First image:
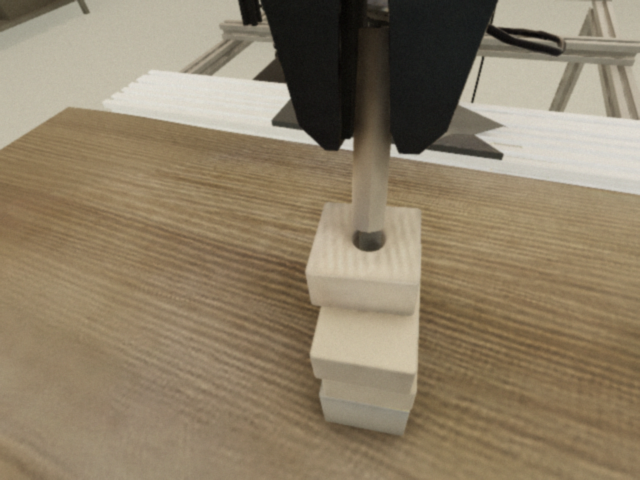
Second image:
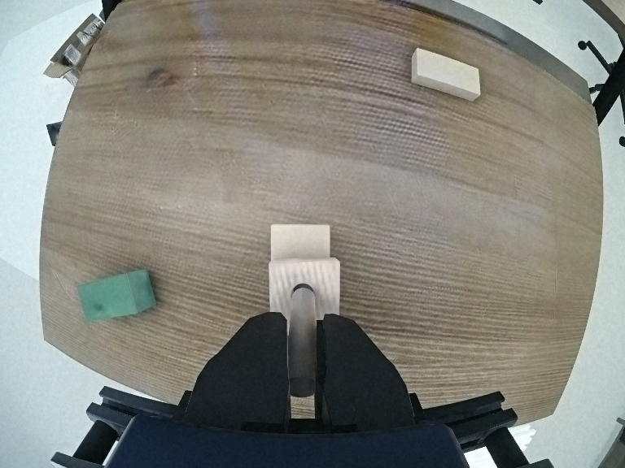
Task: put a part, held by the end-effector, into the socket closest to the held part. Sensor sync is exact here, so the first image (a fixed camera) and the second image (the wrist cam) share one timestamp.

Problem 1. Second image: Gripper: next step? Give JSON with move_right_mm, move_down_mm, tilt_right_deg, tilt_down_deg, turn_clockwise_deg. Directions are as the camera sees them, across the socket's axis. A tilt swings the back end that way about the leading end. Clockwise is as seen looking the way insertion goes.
{"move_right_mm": -0.3, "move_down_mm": 0.2, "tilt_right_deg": 0, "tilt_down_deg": -18, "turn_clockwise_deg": 0}

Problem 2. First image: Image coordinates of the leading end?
(367, 225)

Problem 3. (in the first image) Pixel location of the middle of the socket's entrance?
(368, 237)

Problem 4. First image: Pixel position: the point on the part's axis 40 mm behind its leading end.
(375, 66)

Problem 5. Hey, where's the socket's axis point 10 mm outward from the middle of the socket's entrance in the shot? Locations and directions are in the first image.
(369, 212)

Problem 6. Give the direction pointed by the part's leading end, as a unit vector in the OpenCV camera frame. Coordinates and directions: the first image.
[0.02, 0.87, 0.50]

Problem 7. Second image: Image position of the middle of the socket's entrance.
(302, 294)

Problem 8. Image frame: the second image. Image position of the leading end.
(303, 297)

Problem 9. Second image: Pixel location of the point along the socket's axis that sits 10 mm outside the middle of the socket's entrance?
(302, 300)

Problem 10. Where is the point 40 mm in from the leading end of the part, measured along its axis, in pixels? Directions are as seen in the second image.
(301, 368)

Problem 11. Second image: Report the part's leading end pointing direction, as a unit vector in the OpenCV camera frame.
[-0.01, -0.31, 0.95]

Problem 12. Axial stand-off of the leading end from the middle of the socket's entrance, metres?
0.0054 m

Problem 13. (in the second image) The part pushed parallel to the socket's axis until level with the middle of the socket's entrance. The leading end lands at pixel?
(303, 294)

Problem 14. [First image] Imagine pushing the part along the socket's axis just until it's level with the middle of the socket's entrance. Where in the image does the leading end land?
(367, 238)

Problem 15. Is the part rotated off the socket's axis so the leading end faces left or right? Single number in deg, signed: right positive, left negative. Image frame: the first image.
-2

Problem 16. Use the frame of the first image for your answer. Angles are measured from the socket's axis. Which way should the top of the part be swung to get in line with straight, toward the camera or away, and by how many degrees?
Toward the camera, 18°
